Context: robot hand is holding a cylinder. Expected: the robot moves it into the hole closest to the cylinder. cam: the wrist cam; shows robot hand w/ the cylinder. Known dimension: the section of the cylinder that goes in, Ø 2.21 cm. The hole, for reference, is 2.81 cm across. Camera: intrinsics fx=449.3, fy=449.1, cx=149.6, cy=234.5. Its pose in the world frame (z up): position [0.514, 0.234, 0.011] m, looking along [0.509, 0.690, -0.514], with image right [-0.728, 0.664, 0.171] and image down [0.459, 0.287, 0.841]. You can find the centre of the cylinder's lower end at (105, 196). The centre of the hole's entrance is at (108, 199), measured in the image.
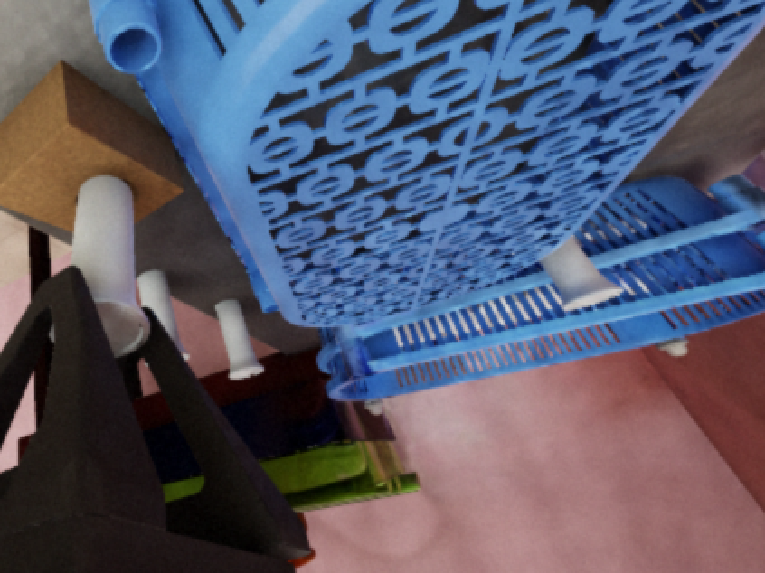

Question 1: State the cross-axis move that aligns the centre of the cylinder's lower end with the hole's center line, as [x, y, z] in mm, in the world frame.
[5.2, 6.9, 0.0]
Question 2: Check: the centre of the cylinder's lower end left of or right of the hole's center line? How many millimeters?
left, 0.8 mm
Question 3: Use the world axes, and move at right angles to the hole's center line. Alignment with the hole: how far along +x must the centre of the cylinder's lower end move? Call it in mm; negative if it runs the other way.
5.2
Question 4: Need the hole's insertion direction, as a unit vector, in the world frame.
[0.00, 0.00, -1.00]
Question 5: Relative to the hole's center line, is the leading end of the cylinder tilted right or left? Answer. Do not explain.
right
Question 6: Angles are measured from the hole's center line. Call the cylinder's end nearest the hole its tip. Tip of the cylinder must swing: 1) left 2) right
1
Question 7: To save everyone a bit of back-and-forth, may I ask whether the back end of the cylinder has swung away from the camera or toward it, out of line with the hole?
Toward
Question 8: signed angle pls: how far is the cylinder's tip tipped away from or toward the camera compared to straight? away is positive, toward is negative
+15°
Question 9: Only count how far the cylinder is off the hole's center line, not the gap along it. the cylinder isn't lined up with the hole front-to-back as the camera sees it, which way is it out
forward, toward the camera
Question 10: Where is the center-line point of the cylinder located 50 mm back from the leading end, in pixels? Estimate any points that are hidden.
(101, 292)
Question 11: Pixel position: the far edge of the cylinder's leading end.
(107, 216)
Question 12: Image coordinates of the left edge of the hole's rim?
(75, 204)
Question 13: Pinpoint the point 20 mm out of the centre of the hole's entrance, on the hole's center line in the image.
(114, 238)
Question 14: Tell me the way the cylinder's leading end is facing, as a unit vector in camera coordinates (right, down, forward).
[-0.04, -0.70, 0.72]
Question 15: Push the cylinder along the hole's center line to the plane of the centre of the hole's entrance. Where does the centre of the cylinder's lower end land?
(104, 187)
